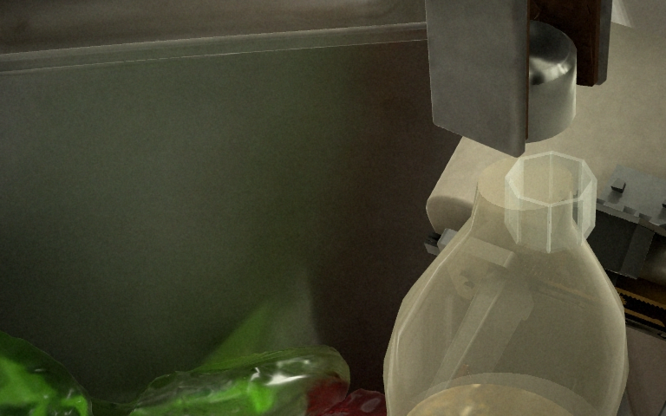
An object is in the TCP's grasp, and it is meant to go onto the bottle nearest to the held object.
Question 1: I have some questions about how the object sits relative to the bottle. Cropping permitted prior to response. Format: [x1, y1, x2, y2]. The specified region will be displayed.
[320, 0, 630, 310]
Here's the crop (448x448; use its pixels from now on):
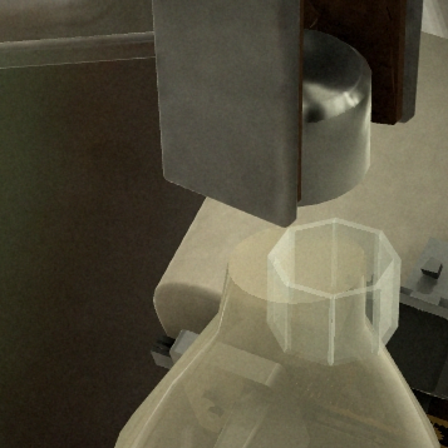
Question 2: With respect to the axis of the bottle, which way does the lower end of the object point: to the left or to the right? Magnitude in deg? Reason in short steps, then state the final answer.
Lower end at (287,158)
10 mm back along its center line: (287,113)
If it were straight, that would be at (288,113)
The difference has a component of 0.8 px to the left
At about 5.57 px/mm, that's 0.8 / 5.57 = 0.1 mm
Its top leans asin(0.1 / 10) = 1° that way, so its lower end points to the right
So: right, 1°
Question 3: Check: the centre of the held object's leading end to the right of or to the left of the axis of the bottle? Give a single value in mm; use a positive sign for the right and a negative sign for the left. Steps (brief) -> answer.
Lower end at (287,158), bottle at (334,257)
Gap along the axis ≈ 22.2 mm
Pushed straight on, it lands at (286,254)
Its miss has a component of 48.5 px to the left
Scale that way ≈ 5.38 px/mm
Offset = 48.5 / 5.38 = 9.0 mm
So: -9.0
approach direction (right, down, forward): [0.04, 0.78, 0.62]
